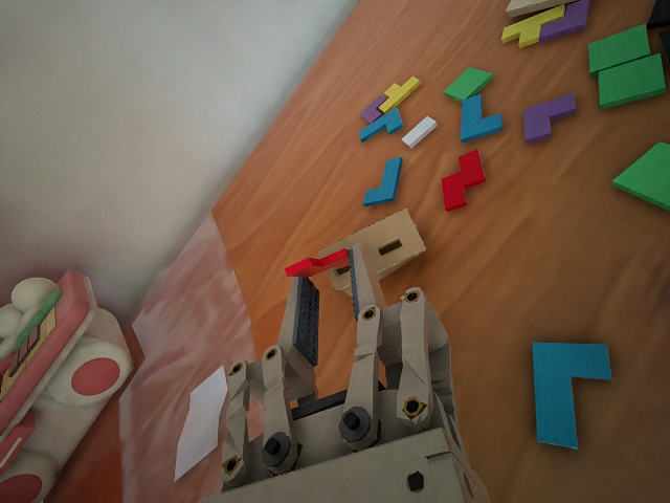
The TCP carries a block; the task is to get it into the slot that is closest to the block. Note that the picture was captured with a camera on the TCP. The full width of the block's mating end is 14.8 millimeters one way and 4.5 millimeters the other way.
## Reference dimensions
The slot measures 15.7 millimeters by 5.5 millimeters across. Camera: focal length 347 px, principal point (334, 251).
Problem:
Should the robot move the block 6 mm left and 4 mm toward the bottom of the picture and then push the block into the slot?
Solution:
Not yet. Swing the block's rear end 8 degrees right, pivoting on its leading end. Roll it 3 degrees counterclockwise, as seen from its rear end. Then make that move, and push it straight in.
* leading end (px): (349, 260)
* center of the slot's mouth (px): (344, 268)
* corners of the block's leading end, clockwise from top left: (337, 261), (358, 252), (361, 259), (340, 268)
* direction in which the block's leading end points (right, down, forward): [0.33, 0.08, 0.94]
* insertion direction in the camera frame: [0.19, 0.06, 0.98]
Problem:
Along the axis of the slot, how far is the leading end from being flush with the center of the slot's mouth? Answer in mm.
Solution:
Unclear when looking along the axis: probably 9 to 34 mm. A look from the side would settle it.
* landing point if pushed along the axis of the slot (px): (353, 261)
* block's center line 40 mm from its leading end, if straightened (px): (337, 257)
